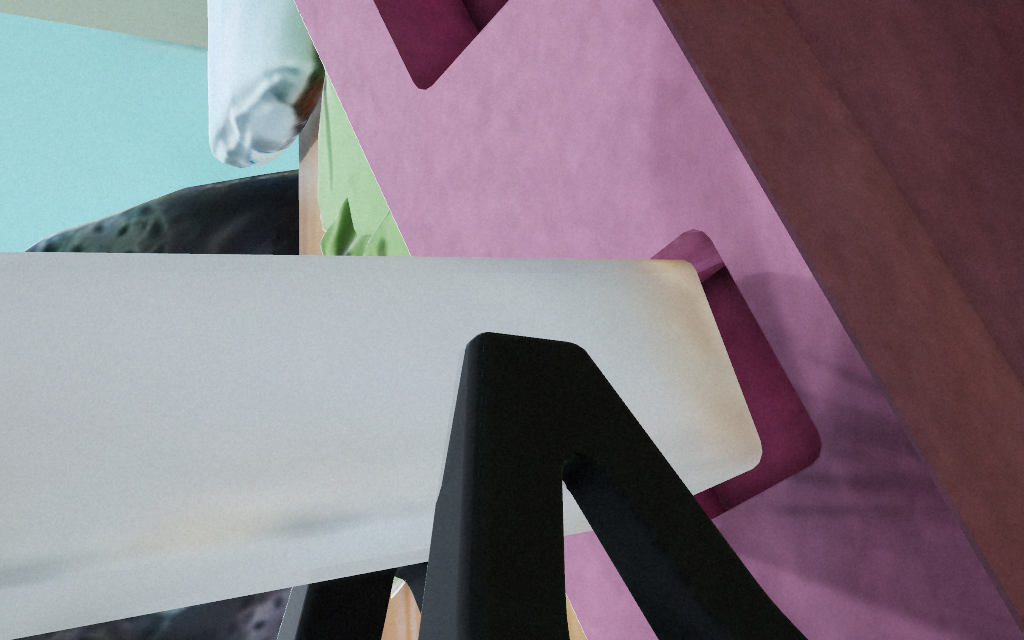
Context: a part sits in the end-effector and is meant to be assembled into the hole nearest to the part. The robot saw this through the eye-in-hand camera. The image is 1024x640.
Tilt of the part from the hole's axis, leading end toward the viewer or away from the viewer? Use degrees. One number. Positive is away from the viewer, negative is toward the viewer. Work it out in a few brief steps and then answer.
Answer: If it were straight, the part would be seen about 38° from end-on
It's seen about 44° from end-on
Its rear end leans 44 - 38 = 6° away from the viewer, so its leading end points toward the viewer
Answer: -6

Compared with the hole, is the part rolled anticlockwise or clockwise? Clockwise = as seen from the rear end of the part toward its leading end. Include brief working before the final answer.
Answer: Across its leading end, its midline runs from (621, 297) to (692, 499)
Matched to the hole, that would run from (615, 301) to (698, 495)
So it's rolled about 5° clockwise
Answer: clockwise

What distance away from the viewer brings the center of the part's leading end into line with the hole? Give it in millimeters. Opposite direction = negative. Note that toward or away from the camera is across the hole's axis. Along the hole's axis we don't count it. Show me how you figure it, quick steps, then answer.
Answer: Leading end at (655, 395), hole at (671, 393)
Gap along the axis ≈ 3.7 mm
Pushed straight in, it lands at (672, 392)
Its miss has a component of 1.9 px toward the viewer
Scale that way ≈ 6.07 px/mm
Offset = 1.9 / 6.07 = 0.3 mm
Answer: 0.3

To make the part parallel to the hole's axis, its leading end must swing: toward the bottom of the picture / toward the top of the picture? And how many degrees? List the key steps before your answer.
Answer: Leading end at (655, 395)
50 mm back along its center line: (316, 420)
If it were straight, that would be at (345, 454)
The difference has a component of 39.5 px toward the top of the picture
At about 9.95 px/mm, that's 39.5 / 9.95 = 4.0 mm
Its rear end leans asin(4.0 / 50) = 5° that way, so its leading end points toward the bottom of the picture
Answer: up, 5°

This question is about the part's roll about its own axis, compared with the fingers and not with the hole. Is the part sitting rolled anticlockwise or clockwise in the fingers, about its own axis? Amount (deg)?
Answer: clockwise, 1°

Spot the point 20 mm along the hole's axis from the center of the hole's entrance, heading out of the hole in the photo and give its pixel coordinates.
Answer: (569, 413)

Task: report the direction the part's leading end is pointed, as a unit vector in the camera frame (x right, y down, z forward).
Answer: [0.77, -0.01, 0.64]
